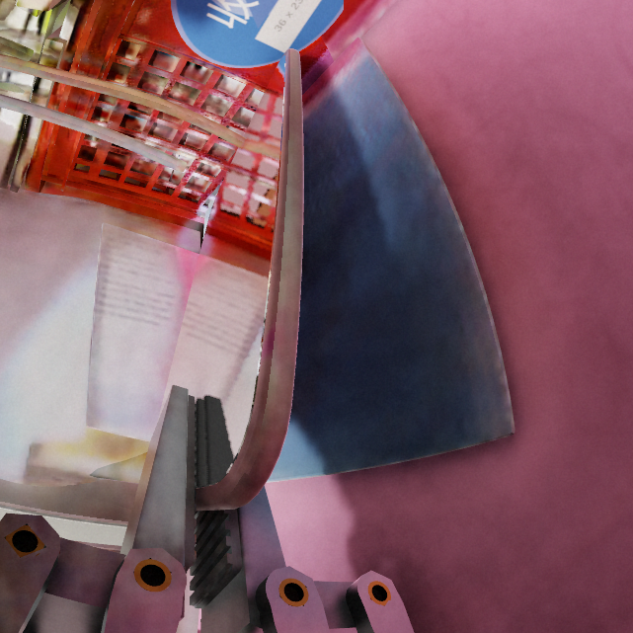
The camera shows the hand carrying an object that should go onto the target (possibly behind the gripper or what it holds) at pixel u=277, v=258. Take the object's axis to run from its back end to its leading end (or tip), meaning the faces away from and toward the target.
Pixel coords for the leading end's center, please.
(232, 260)

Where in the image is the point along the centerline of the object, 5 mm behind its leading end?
(220, 256)

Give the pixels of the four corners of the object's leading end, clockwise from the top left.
(300, 43), (283, 507), (147, 512), (219, 207)

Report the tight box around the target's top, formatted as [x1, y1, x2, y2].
[181, 32, 514, 487]

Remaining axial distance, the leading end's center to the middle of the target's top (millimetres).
23.4 mm

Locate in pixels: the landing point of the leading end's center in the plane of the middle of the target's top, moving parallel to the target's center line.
(279, 278)

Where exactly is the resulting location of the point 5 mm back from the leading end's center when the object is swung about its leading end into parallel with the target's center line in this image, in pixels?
(221, 256)

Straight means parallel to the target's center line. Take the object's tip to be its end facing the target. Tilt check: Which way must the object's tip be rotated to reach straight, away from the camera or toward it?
The tip must be rotated 13° away from the camera.

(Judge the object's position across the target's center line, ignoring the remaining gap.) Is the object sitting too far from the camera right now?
No

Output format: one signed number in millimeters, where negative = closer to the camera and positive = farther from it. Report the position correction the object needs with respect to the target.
8.1

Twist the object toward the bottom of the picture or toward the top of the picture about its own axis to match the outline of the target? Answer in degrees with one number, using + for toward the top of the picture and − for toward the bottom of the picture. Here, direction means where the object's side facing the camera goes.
-1

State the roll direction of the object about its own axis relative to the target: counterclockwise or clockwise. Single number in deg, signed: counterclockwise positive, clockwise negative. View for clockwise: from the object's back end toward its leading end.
1

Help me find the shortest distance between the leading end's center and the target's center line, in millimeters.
11.1 mm
